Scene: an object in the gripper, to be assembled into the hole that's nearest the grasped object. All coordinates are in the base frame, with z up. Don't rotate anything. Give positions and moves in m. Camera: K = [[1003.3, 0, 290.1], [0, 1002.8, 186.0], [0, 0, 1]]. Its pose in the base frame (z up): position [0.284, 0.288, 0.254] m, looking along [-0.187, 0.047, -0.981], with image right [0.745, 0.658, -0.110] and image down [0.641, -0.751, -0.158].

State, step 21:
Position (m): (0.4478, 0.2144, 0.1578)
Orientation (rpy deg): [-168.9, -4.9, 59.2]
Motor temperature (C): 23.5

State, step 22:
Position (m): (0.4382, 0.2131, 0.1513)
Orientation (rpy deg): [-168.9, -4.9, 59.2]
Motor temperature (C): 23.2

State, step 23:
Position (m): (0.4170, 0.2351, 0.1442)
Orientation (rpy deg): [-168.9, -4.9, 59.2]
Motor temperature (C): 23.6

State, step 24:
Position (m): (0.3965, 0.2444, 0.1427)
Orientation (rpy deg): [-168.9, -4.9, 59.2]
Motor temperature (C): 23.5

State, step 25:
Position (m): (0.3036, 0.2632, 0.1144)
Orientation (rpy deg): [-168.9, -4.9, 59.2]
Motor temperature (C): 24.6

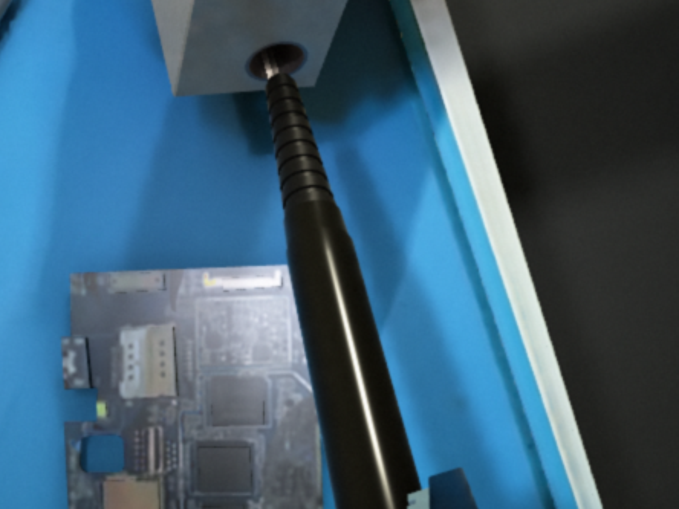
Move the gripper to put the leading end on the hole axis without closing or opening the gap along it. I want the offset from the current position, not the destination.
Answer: (-0.0003, 0.0010, 0.0024)
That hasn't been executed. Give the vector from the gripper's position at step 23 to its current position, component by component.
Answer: (-0.1134, 0.0281, -0.0298)
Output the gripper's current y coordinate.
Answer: 0.2632
